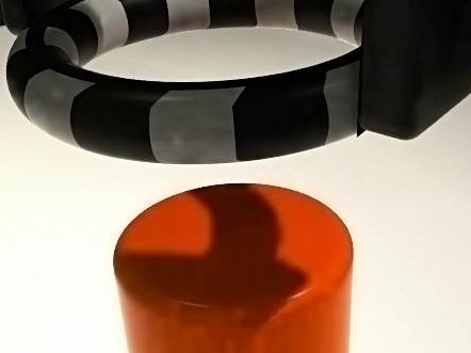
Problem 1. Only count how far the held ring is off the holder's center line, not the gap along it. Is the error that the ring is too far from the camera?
No
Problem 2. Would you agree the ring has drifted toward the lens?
Yes
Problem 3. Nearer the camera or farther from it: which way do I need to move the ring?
Farther from it.
